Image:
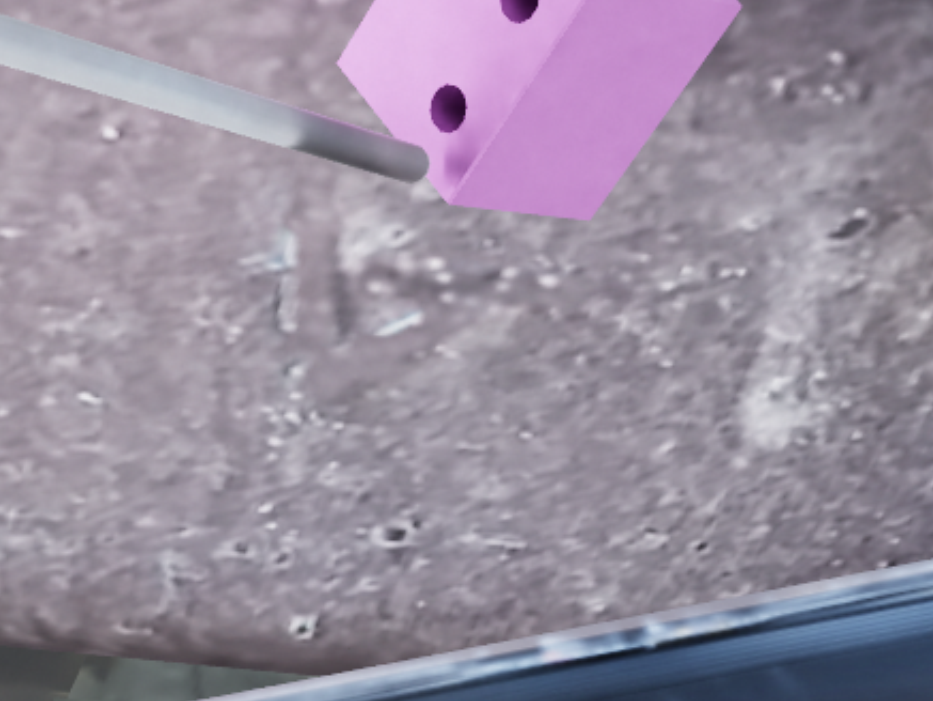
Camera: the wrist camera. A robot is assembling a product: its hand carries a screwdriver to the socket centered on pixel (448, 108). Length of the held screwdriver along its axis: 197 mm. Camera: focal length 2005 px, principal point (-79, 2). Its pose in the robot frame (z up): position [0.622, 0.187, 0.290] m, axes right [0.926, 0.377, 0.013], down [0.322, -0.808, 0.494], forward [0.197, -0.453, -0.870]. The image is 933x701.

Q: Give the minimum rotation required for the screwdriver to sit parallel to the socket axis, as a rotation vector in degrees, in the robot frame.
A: [2, 4, 6]

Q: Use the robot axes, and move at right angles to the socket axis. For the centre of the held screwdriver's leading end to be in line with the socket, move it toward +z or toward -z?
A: -z

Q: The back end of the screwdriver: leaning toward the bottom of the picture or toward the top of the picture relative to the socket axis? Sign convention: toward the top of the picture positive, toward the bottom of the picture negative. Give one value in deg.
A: 8

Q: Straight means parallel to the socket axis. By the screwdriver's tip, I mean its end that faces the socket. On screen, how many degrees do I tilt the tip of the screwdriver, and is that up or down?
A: 8°, up

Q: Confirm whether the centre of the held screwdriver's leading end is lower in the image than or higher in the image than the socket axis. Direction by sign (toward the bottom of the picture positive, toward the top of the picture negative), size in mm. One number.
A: 8.2

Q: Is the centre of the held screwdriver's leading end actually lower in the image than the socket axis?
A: yes

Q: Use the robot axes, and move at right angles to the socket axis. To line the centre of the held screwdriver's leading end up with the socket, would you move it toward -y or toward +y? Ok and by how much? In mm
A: 5.8 mm +y

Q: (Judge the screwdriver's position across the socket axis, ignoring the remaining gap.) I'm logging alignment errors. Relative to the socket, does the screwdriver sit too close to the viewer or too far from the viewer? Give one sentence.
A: It sits too close to the viewer.

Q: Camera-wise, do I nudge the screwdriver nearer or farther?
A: farther

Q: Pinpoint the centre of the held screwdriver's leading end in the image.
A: (420, 166)

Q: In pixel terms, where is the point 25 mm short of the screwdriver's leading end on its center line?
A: (278, 122)

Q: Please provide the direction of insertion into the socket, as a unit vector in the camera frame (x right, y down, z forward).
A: [0.87, 0.13, 0.48]

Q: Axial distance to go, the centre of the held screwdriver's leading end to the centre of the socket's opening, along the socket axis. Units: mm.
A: 5.3 mm
